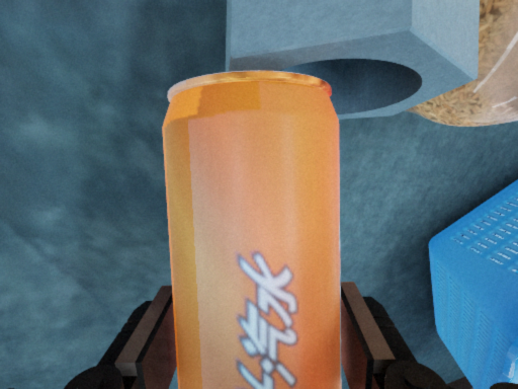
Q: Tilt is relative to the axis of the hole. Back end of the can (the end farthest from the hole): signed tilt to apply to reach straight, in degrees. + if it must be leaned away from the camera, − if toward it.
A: -5.5°
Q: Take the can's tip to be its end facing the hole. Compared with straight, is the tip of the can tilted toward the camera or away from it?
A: The tip is tilted 5.5° toward the camera.
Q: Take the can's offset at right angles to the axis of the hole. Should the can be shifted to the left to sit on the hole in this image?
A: No
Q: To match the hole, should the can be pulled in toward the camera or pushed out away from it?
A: Pushed out
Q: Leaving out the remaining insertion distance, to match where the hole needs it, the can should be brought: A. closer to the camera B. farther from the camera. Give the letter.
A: B
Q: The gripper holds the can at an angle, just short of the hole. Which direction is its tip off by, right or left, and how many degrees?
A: Left, 2.6 degrees
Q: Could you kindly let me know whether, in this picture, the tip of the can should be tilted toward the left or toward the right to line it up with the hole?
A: The tip should be tilted toward the right.
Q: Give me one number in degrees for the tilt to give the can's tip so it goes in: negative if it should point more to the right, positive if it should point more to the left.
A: -2.6°
